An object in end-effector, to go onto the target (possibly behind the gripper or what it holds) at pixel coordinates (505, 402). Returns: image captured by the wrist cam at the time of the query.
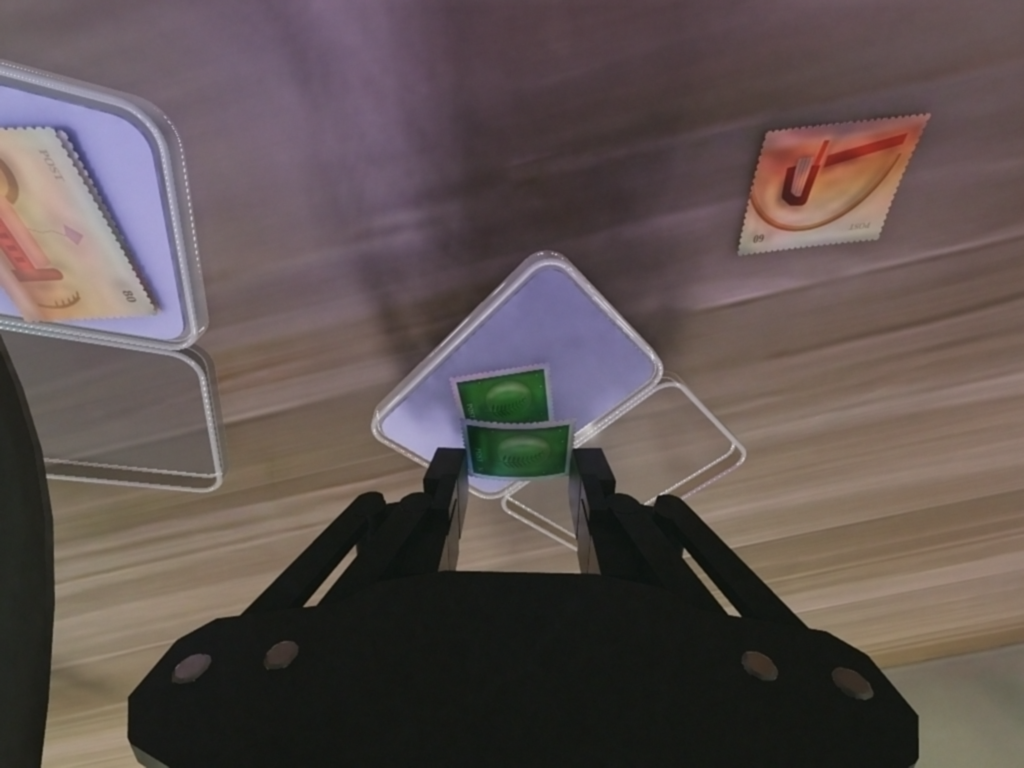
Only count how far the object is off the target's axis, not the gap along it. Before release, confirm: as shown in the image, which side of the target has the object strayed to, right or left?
Right
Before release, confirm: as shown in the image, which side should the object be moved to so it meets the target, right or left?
Left
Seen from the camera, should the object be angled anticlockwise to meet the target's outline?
Yes
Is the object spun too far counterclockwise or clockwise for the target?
Clockwise
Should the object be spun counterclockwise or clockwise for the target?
Counterclockwise
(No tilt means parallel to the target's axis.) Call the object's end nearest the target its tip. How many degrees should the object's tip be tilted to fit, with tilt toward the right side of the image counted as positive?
-6°
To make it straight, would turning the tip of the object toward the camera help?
No
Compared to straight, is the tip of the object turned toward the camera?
Yes
